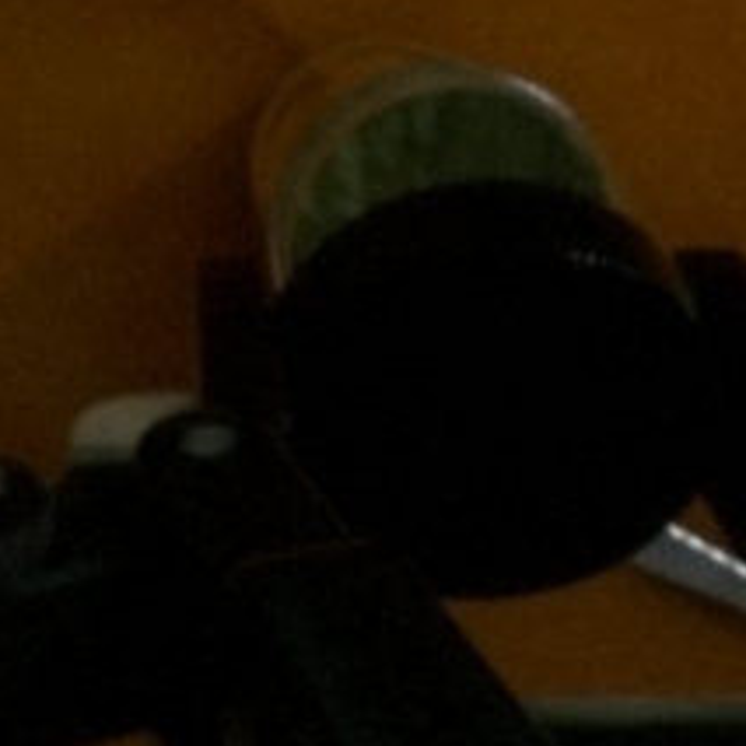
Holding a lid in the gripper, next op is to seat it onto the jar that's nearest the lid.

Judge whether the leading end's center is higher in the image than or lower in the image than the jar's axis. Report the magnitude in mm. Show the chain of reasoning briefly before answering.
Leading end at [474, 360], jar at [452, 244]
Gap along the axis ≈ 22.2 mm
Pushed straight on, it lands at [442, 314]
Its miss has a component of 69.3 px toward the bottom of the picture
Scale that way ≈ 8.34 px/mm
Offset = 69.3 / 8.34 = 8.3 mm
Answer: 8.3 mm lower
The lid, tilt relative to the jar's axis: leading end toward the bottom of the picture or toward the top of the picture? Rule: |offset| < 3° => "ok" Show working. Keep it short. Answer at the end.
Leading end at [474, 360]
10 mm back along its center line: [491, 424]
If it were straight, that would be at [492, 385]
The difference has a component of 42.3 px toward the bottom of the picture
At about 9.99 px/mm, that's 42.3 / 9.99 = 4.2 mm
Its rear end leans asin(4.2 / 10) = 25° that way, so its leading end points toward the top of the picture
Answer: Up
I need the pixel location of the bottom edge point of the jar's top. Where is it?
[450, 399]
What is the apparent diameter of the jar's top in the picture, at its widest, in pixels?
316
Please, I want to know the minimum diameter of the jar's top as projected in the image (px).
305
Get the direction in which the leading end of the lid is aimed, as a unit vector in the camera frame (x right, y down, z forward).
[0.01, -0.48, 0.88]
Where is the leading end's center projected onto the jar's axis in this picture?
[486, 281]
